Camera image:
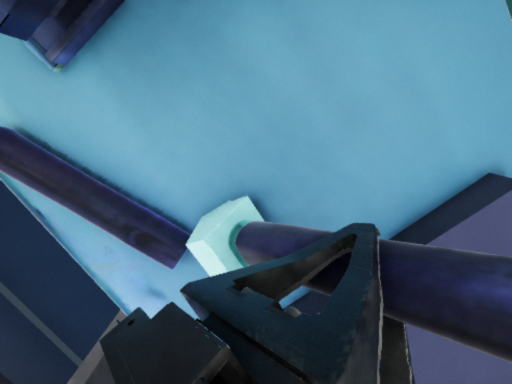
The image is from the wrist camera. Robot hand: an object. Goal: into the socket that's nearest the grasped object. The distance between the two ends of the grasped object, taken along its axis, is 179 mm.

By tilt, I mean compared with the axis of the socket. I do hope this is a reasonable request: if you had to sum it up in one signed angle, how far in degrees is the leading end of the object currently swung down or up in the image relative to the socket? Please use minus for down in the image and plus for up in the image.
+15°
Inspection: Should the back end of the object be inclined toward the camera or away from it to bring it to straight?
The back end should be inclined 9° away from the camera.
